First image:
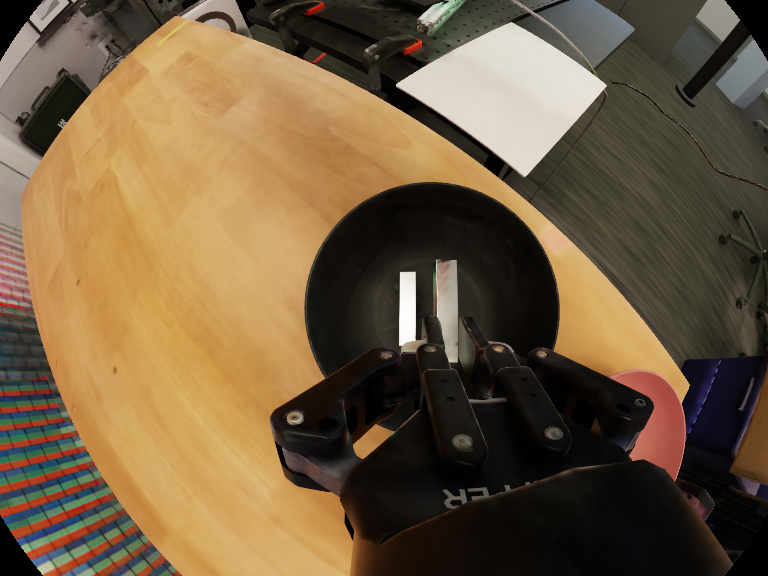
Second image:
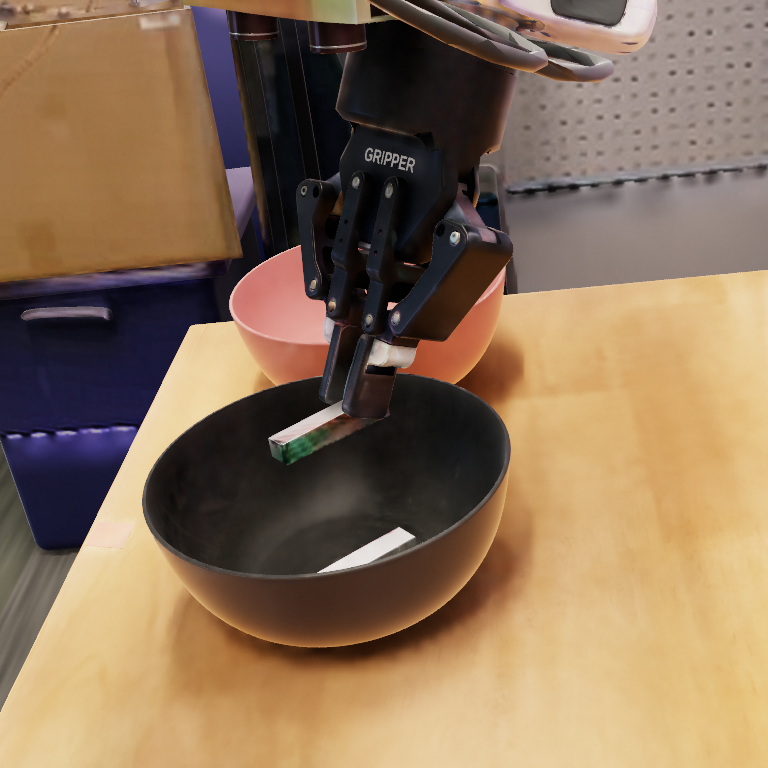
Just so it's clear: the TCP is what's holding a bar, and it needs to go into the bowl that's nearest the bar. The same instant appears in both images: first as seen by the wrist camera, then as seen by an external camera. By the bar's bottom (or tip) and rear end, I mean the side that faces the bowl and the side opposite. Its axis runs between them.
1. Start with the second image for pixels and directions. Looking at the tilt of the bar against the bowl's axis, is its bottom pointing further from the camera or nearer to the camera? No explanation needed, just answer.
Nearer

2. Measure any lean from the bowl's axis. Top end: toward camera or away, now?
away

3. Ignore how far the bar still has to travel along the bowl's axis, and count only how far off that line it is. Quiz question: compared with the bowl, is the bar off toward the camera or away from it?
Away from it

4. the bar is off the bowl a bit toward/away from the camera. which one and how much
away, 5.0 mm
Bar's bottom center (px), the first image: [443, 312]
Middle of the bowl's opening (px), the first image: [438, 302]
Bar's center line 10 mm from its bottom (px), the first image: [447, 310]
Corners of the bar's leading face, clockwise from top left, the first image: [433, 263], [453, 264], [453, 361], [432, 361]
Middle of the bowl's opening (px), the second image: [325, 460]
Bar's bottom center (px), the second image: [332, 435]
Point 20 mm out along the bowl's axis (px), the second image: [318, 423]
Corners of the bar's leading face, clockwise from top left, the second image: [272, 456], [374, 407], [390, 415], [286, 466]
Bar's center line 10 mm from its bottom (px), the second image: [328, 416]
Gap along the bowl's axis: 9.5 mm
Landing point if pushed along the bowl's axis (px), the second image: [335, 453]
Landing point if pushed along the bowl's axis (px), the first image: [441, 313]

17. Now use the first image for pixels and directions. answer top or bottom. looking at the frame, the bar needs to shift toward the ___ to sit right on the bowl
top

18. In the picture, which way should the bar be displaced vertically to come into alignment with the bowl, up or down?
Up
